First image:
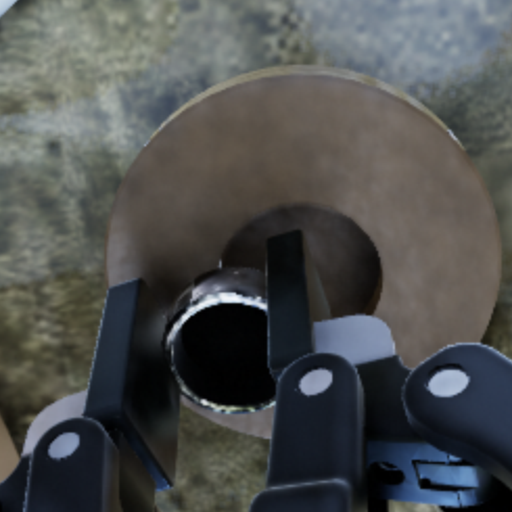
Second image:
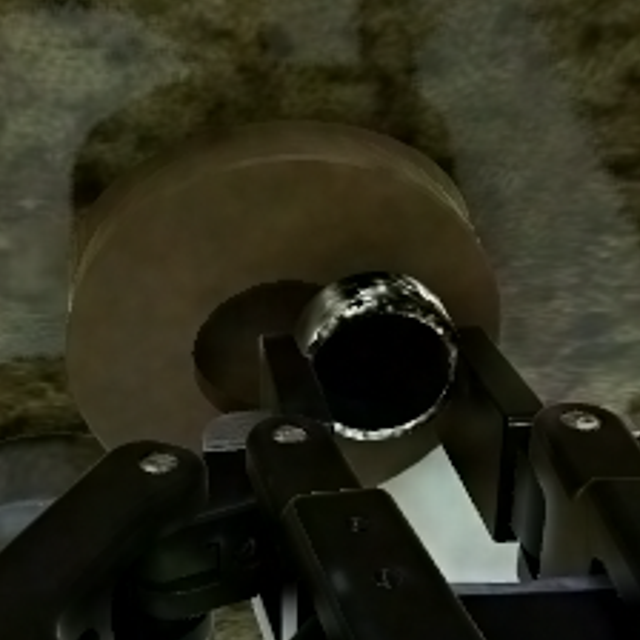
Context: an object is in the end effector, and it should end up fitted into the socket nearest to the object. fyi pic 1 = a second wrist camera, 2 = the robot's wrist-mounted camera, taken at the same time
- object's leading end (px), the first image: (236, 327)
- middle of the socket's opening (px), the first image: (299, 282)
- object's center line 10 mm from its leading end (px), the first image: (233, 353)
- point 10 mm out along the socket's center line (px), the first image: (299, 304)
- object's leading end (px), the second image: (368, 340)
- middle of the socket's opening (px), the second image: (281, 357)
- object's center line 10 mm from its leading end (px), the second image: (379, 371)
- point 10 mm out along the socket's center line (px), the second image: (288, 390)
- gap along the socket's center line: 3 mm
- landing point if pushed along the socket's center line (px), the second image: (365, 331)
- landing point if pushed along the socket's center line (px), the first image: (237, 321)
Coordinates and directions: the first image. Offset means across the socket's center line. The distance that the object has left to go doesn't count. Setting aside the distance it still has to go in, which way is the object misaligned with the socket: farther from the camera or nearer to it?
Farther
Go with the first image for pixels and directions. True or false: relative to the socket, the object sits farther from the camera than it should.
True
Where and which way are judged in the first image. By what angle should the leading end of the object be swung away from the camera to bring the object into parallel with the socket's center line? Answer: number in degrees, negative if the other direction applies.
+2
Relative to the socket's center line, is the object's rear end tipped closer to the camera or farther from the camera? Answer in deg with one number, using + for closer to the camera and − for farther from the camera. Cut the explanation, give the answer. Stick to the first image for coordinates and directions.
-2
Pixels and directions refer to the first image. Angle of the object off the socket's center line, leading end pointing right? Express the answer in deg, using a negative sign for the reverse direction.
-2
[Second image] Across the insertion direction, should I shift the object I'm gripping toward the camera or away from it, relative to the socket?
I should shift it away from the camera.
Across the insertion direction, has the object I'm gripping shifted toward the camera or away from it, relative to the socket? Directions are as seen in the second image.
It has shifted toward the camera.
